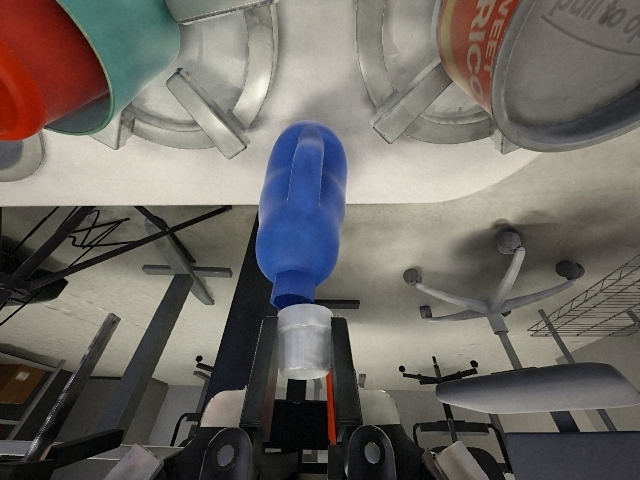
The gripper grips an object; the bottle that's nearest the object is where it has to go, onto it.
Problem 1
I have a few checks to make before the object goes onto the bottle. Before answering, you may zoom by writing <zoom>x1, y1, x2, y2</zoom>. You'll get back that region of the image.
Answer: <zoom>210, 260, 360, 410</zoom>
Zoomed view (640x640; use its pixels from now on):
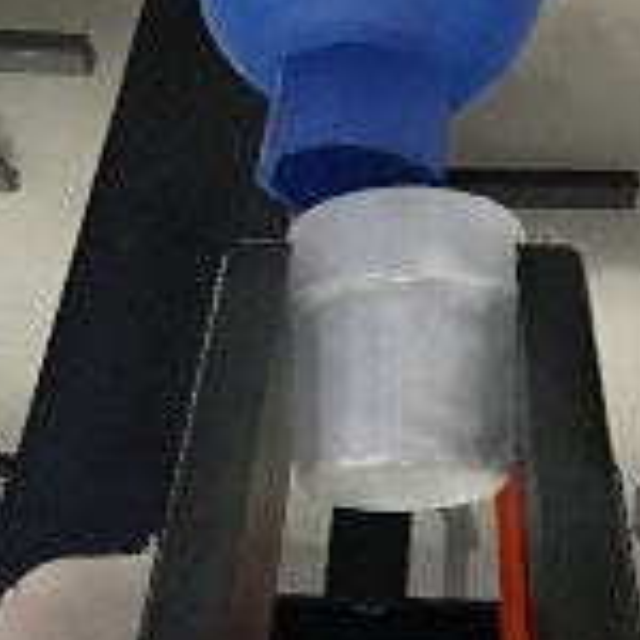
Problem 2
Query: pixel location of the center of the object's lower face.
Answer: (407, 237)
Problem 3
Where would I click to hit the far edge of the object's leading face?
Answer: (400, 283)
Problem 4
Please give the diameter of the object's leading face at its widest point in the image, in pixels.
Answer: 237 px
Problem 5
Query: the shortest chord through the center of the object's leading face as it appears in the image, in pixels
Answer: 100 px
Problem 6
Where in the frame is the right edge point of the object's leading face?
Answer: (523, 239)
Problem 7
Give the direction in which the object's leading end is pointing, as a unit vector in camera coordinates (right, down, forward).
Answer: [-0.02, -0.75, 0.66]
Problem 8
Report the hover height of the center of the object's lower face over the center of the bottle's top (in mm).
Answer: 3 mm
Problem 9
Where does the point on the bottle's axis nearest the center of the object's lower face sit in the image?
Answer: (346, 215)
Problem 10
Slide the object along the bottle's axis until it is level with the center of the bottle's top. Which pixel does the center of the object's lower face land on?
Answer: (409, 207)
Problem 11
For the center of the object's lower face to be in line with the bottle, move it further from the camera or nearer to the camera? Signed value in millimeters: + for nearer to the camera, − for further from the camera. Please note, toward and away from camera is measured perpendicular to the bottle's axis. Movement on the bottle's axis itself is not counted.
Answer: 4
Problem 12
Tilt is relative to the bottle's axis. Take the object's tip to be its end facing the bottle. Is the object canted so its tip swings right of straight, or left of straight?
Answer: Left
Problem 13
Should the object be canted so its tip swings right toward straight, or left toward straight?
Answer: Right
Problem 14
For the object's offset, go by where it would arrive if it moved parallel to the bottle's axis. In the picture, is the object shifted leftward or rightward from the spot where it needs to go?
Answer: It's shifted rightward.
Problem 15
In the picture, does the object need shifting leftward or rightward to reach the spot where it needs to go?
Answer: It needs shifting leftward.
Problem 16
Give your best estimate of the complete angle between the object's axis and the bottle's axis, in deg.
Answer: 3°
